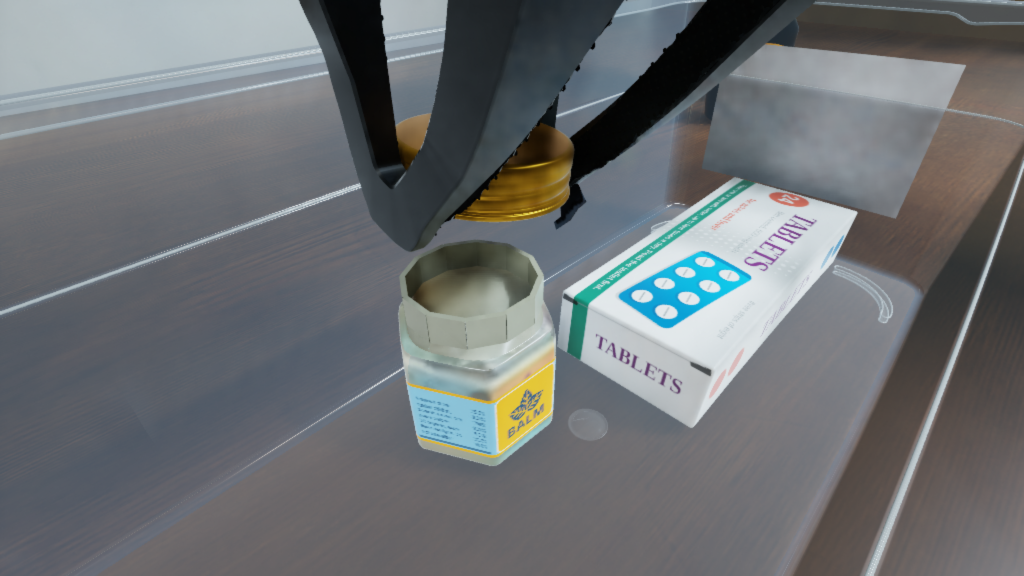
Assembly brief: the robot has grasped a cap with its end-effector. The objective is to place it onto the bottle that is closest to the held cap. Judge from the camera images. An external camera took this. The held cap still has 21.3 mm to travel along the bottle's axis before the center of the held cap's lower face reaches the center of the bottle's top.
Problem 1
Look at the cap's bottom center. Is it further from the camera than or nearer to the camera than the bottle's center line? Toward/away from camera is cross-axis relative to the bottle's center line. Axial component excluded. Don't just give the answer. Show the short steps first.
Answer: Bottom at (480, 183), bottle at (471, 275)
Gap along the axis ≈ 21.3 mm
Pushed straight on, it lands at (485, 261)
Its miss has a component of 13.2 px further from the camera
Scale that way ≈ 2.19 px/mm
Offset = 13.2 / 2.19 = 6.0 mm
=> Further

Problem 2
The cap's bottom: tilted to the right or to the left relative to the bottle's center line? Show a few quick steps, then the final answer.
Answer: Bottom at (480, 183)
10 mm back along its center line: (483, 140)
If it were straight, that would be at (478, 141)
The difference has a component of 4.8 px to the right
At about 4.56 px/mm, that's 4.8 / 4.56 = 1.1 mm
Its back end leans asin(1.1 / 10) = 6° that way, so its bottom points to the left
=> Left

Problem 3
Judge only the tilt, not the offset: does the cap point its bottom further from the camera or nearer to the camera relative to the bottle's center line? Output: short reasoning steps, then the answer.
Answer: If it were straight, the cap would be seen about 66° from end-on
It's seen about 68° from end-on
Its back end leans 68 - 66 = 2° further from the camera, so its bottom points nearer to the camera
=> Nearer

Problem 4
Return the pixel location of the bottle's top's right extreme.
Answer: (542, 271)

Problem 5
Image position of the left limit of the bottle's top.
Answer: (399, 280)

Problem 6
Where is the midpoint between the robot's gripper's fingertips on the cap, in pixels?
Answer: (477, 213)

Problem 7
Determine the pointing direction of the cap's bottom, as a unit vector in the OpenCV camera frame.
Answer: [-0.09, 0.83, 0.54]

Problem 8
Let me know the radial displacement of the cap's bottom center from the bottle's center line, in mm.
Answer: 7.1 mm
